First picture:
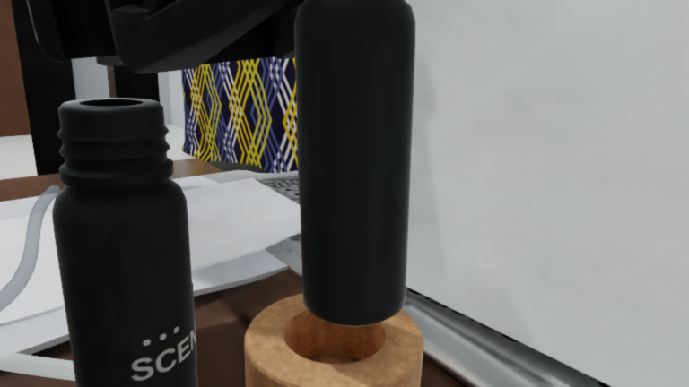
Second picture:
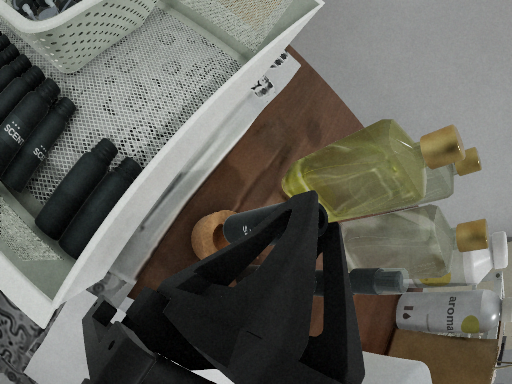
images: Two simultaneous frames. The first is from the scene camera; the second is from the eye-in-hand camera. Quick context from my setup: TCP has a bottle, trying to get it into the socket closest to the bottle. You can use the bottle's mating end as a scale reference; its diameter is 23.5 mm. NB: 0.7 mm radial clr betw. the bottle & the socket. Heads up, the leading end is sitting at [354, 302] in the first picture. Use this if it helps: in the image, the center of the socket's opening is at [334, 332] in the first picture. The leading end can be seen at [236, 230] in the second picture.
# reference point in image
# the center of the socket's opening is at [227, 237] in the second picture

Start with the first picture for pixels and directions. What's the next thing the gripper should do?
Tilt the bottle's back end 2° to the right, pivoting on its leading end. Shift the bottle 4.4 mm to the left and 3.6 mm away from the viewer. Then push it straight in.
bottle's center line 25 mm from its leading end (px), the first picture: [354, 200]
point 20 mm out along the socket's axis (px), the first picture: [337, 257]
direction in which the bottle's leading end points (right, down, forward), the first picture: [0.00, 0.95, 0.31]
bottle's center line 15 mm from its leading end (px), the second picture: [246, 228]
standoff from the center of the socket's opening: 10.5 mm
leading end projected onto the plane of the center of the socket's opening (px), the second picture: [230, 231]
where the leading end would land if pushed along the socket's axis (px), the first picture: [352, 341]

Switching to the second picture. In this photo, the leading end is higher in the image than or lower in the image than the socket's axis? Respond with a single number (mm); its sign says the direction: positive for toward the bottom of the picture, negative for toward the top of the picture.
-4.7

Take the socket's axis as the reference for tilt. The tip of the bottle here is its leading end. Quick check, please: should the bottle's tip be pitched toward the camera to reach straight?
No

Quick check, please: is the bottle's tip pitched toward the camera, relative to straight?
Yes
